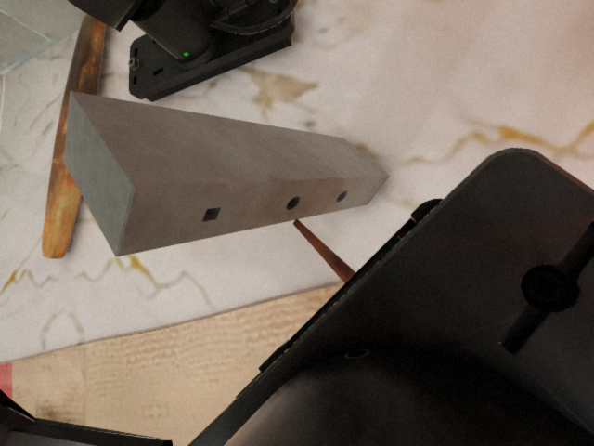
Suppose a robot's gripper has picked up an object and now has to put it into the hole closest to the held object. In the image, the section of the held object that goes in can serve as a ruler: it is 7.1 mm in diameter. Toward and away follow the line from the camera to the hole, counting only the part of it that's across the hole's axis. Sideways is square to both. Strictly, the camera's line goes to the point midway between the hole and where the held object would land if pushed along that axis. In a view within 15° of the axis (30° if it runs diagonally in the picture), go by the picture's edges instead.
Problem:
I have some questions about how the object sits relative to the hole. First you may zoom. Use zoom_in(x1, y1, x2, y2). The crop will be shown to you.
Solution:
zoom_in(260, 170, 360, 270)
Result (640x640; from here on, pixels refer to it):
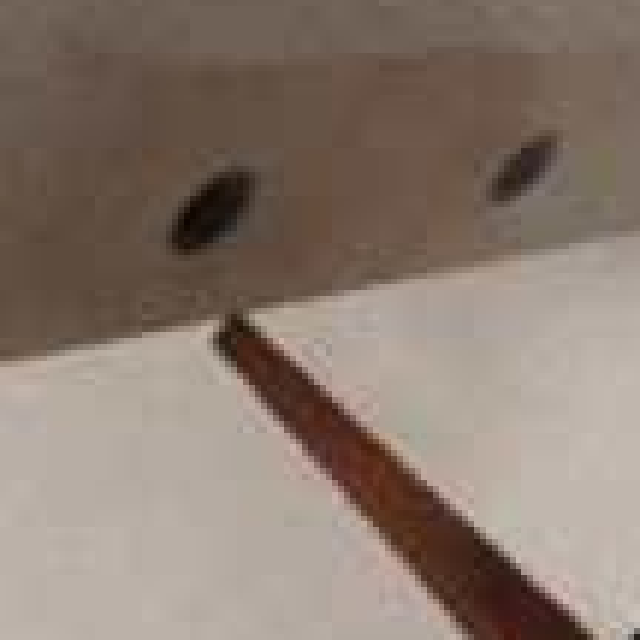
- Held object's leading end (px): (221, 324)
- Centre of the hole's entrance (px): (213, 212)
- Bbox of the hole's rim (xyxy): [169, 168, 256, 255]
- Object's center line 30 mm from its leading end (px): (498, 609)
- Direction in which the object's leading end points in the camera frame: [-0.68, -0.70, 0.22]
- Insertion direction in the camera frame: [-0.63, -0.68, 0.38]
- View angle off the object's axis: 77°
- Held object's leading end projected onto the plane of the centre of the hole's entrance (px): (179, 278)
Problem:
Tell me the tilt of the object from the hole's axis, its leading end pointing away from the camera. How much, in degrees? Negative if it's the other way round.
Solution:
-10
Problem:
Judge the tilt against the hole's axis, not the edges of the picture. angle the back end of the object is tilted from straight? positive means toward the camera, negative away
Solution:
-10°
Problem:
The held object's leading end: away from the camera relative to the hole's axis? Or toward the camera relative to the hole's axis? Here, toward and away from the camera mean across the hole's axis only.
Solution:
Away
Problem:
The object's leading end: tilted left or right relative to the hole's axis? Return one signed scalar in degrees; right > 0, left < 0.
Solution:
-1
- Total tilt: 10°
